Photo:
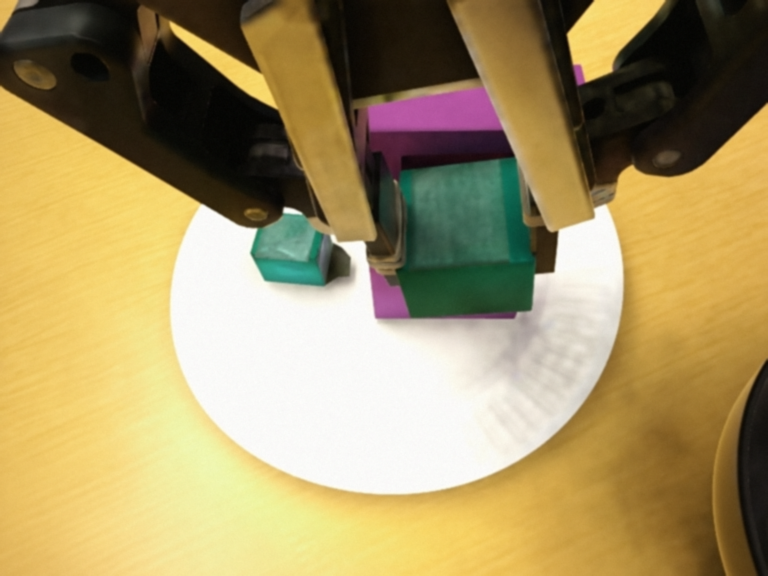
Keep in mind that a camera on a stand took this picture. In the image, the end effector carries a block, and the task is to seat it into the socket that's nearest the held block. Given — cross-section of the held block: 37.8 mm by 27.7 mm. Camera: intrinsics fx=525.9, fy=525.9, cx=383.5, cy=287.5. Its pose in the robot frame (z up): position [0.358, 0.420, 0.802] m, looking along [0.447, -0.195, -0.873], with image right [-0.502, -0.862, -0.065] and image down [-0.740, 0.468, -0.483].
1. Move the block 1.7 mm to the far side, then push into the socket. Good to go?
Not yet. Swing the block's back end 3.7 degrees to the far side, pivoting on its leading end. Roll it 9.9 degrees clockwise, as seen from its back end. Then make that move, and slide it straight in.
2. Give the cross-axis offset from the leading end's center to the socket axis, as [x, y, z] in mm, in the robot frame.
[-0.2, -0.4, -1.7]
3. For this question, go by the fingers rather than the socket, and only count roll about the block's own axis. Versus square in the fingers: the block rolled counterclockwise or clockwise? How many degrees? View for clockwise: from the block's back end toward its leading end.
clockwise, 2.2 degrees
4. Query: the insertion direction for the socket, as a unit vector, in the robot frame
[0.85, -0.52, 0.00]
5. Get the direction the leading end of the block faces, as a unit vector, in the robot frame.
[0.84, -0.54, -0.06]
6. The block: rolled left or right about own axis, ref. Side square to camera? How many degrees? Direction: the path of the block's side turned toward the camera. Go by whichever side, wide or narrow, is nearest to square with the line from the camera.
left, 2.9 degrees
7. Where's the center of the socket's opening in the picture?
(463, 186)
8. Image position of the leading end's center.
(462, 191)
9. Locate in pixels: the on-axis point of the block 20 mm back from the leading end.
(465, 240)
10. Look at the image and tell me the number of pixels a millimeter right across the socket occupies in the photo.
3.1
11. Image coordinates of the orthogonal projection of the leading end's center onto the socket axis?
(464, 194)
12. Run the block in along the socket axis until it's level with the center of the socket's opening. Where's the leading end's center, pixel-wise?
(462, 183)
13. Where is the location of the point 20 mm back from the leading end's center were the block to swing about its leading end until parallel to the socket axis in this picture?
(466, 242)
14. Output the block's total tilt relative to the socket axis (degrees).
3.9 degrees
